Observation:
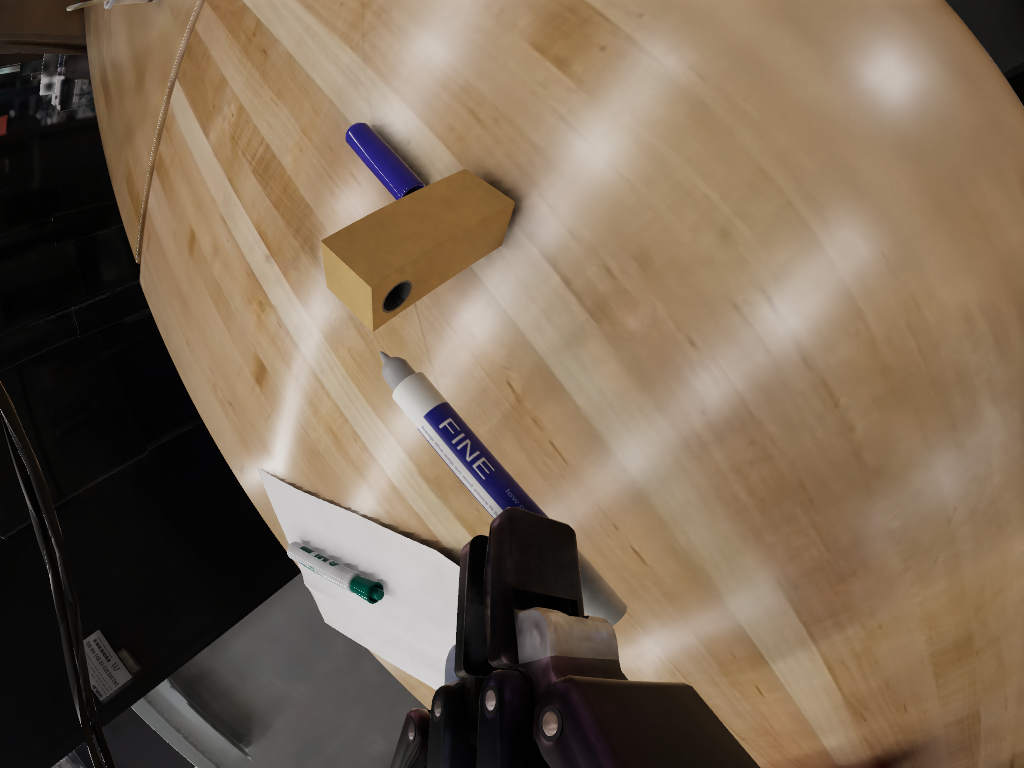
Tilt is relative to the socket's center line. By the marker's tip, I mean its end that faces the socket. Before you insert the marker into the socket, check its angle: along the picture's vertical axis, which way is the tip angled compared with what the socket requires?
Up
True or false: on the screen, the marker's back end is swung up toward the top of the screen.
False
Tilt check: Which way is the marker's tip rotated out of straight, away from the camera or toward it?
The tip is rotated 4° away from the camera.
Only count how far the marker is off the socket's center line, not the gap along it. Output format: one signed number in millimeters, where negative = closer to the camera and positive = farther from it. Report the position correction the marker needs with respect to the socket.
-6.7
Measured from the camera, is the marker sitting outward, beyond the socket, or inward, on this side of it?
Outward
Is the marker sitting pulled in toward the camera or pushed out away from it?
Pushed out away from the camera, 6.7 mm.
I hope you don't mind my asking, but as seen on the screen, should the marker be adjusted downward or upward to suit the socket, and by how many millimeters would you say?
Upward, 15.6 mm
